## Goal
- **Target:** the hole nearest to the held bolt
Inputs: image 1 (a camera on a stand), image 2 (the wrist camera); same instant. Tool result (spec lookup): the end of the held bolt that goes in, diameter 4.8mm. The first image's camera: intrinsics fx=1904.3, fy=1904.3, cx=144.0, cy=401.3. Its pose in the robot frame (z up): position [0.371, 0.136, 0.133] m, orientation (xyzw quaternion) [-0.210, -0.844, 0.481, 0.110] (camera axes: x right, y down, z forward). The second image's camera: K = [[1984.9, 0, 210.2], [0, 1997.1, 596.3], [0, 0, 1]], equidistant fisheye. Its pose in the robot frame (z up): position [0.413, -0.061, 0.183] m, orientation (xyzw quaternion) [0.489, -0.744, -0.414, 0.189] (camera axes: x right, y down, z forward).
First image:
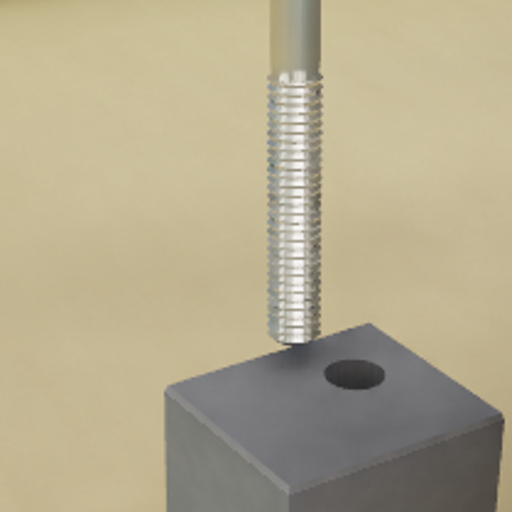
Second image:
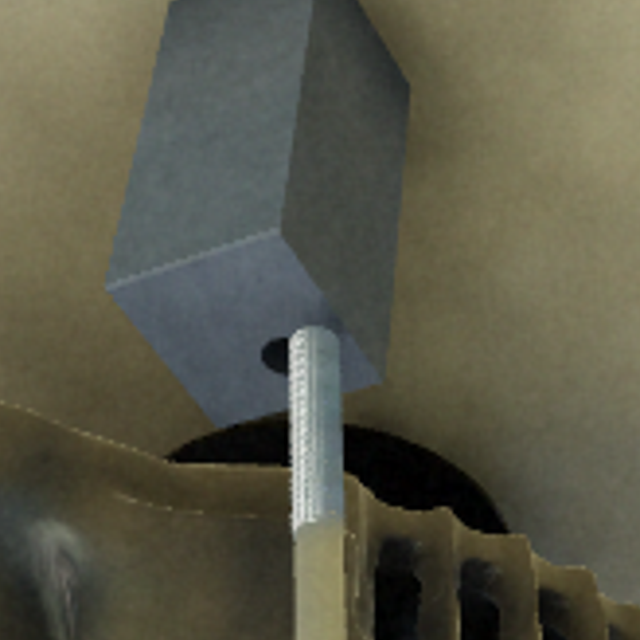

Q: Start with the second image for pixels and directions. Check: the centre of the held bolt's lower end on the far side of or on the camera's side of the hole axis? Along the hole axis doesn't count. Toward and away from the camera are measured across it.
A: Camera's side
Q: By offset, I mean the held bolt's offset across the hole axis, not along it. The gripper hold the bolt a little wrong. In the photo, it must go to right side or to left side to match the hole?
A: Left side
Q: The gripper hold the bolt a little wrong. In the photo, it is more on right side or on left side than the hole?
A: Right side
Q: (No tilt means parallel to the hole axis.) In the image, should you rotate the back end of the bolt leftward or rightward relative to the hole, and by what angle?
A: Leftward, 6°
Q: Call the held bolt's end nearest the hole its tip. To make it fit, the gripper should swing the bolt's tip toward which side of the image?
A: Right
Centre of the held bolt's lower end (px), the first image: (293, 339)
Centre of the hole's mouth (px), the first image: (354, 374)
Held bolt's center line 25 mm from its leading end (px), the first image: (295, 66)
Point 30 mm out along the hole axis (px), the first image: (369, 55)
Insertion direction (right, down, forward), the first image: [0.02, 0.86, 0.51]
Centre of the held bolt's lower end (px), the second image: (314, 338)
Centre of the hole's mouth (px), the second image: (288, 356)
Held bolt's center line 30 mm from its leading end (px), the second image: (319, 586)
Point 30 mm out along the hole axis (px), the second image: (255, 599)
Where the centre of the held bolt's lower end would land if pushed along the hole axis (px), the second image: (316, 322)
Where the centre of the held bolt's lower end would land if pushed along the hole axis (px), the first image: (293, 360)
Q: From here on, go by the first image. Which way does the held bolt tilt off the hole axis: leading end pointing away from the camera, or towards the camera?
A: Towards
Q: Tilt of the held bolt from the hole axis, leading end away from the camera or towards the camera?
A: Towards
